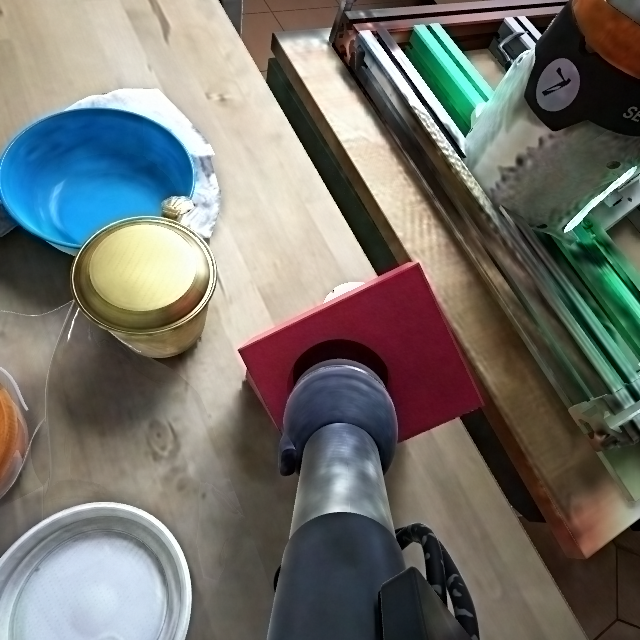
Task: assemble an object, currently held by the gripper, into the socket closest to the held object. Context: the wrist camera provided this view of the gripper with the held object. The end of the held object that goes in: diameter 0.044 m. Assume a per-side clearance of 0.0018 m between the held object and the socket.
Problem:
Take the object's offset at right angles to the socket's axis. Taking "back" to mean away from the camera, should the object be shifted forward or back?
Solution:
forward
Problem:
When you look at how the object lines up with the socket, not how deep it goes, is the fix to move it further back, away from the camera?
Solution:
No
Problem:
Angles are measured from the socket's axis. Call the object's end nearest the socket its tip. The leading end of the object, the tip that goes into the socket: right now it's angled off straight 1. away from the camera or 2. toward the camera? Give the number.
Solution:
2
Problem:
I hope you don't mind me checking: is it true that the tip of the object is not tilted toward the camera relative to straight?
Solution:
No
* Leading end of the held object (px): (339, 406)
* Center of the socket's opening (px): (339, 391)
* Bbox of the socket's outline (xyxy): [286, 339, 393, 441]
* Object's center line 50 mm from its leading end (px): (340, 465)
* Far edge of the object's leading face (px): (338, 452)
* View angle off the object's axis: 21.2°
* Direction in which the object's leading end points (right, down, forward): [0.04, -0.17, 0.98]
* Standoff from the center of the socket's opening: 10 mm
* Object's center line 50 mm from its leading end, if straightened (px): (338, 458)
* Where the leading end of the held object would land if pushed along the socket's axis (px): (340, 399)
